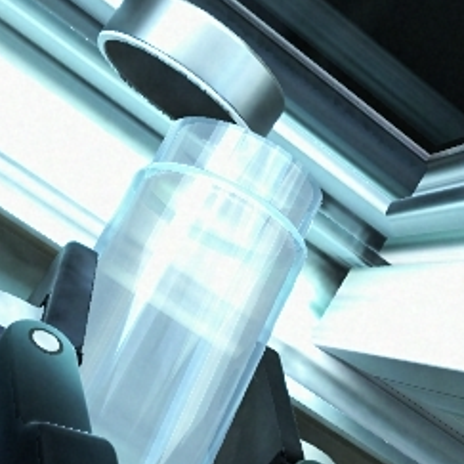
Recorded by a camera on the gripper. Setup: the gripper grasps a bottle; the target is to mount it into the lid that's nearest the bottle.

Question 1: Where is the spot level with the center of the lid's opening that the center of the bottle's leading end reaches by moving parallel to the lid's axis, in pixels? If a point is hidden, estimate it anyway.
(257, 149)
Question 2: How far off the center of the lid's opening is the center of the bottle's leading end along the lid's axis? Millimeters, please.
5.3 mm
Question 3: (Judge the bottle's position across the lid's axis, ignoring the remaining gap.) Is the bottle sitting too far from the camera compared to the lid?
No
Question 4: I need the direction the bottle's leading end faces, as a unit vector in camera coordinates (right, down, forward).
[0.41, -0.87, 0.27]
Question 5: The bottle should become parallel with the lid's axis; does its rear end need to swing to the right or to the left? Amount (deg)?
left, 7 deg
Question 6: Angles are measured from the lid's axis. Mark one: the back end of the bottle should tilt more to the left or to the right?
left
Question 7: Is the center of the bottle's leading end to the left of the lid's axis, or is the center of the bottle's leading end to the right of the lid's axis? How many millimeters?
right, 21.8 mm
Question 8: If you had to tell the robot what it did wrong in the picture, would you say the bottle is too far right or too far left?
I'd say it's too far right.
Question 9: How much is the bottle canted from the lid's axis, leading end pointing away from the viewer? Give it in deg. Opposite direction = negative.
11
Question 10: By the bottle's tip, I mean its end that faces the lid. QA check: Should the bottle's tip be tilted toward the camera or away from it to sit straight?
The tip should be tilted 11° toward the camera.
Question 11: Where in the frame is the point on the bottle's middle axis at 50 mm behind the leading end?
(148, 364)
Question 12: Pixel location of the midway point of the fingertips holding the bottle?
(156, 326)
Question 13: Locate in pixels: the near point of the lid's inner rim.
(185, 74)
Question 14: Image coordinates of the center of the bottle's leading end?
(245, 168)
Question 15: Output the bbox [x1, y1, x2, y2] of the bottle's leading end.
[169, 116, 322, 212]
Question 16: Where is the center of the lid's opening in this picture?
(176, 98)
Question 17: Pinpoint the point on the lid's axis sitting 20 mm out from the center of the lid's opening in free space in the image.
(128, 168)
